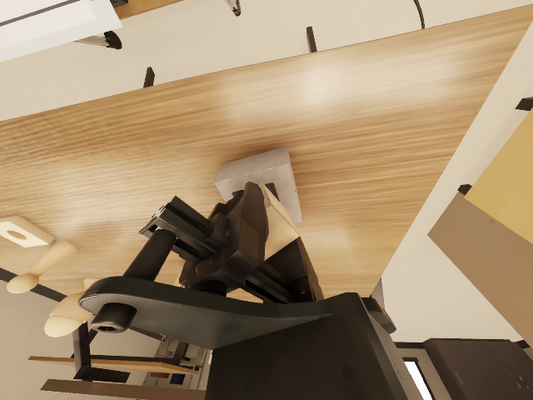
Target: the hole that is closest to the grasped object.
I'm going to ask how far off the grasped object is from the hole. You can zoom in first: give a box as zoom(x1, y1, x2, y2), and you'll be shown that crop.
zoom(210, 160, 310, 260)
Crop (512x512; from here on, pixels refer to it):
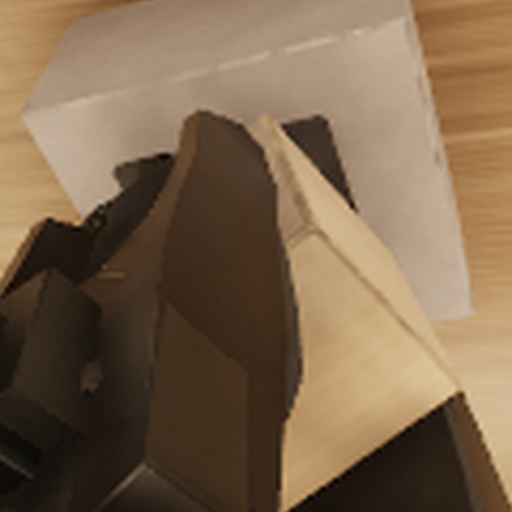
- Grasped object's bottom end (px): (249, 252)
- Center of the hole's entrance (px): (250, 229)
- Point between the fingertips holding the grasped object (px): (268, 299)
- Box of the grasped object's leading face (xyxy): [94, 110, 393, 370]
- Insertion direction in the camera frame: [0.05, -0.63, 0.78]
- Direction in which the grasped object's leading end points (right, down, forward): [-0.19, -0.48, 0.86]
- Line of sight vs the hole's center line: 41 degrees
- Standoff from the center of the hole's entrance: 5 mm
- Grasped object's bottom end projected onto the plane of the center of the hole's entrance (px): (252, 231)
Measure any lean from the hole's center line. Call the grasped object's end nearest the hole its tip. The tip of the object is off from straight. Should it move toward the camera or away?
toward
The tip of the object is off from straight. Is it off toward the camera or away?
away
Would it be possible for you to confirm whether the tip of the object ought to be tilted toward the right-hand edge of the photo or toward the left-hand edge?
It ought to be tilted toward the right-hand edge.
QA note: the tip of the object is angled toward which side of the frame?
Left
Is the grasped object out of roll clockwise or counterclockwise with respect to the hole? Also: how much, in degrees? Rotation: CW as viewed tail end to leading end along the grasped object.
20 degrees counterclockwise
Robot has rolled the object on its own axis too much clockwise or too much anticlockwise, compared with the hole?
anticlockwise
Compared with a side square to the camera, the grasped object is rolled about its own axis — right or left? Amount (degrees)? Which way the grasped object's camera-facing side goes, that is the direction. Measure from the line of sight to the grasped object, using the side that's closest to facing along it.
26 degrees left
